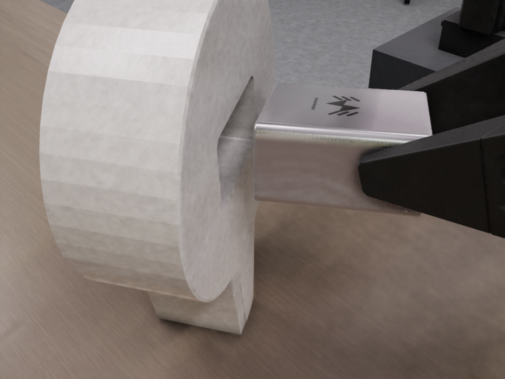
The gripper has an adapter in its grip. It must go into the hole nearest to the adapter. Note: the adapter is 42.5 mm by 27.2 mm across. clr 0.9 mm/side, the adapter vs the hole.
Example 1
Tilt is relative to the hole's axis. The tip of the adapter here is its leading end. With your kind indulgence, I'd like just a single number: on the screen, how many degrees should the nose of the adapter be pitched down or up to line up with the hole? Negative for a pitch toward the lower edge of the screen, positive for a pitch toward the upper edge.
+3°
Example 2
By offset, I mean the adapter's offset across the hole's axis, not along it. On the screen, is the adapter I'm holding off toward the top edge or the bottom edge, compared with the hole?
top
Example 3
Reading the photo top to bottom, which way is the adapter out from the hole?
Toward the top
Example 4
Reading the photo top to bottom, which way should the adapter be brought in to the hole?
Toward the bottom
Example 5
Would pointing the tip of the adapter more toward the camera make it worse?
Yes
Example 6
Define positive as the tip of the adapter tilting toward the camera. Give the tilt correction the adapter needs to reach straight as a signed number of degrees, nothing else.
-2
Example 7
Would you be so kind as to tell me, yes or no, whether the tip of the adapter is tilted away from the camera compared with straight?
No
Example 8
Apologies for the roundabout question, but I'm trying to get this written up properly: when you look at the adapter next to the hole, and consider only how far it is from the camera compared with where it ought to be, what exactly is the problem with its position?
It's too close to the camera
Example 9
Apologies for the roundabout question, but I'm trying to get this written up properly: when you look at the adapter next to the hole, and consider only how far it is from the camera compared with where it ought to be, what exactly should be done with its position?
Move it farther from the camera
